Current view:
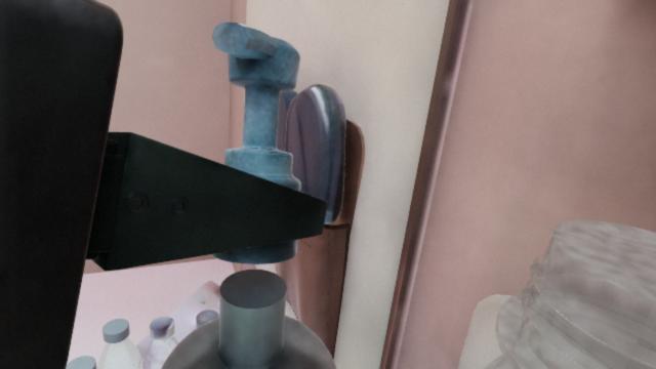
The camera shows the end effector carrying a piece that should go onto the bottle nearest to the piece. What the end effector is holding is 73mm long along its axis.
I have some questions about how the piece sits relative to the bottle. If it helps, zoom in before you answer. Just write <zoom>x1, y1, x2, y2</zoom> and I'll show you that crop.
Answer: <zoom>50, 0, 410, 360</zoom>
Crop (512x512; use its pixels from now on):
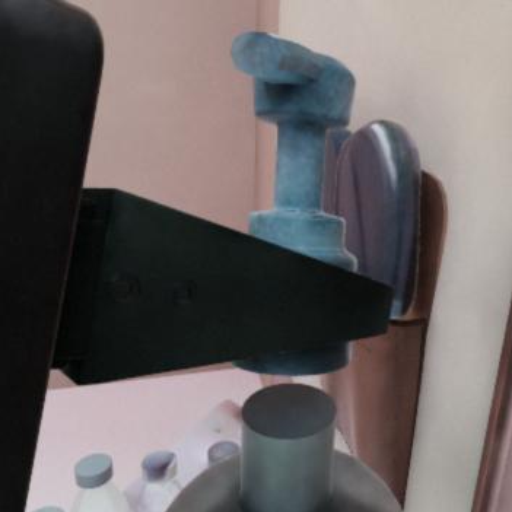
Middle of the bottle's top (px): x=289, y=409
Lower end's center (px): x=290, y=360
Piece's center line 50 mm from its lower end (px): x=301, y=154
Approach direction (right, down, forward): [-0.10, 0.93, 0.35]
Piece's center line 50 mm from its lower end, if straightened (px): x=298, y=156
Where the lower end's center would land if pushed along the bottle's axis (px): x=288, y=407

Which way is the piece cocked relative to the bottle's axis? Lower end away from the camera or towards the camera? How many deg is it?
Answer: Towards, 17°

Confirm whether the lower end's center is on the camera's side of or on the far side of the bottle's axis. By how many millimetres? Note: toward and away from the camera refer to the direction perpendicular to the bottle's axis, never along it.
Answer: Far side, 0.5 mm
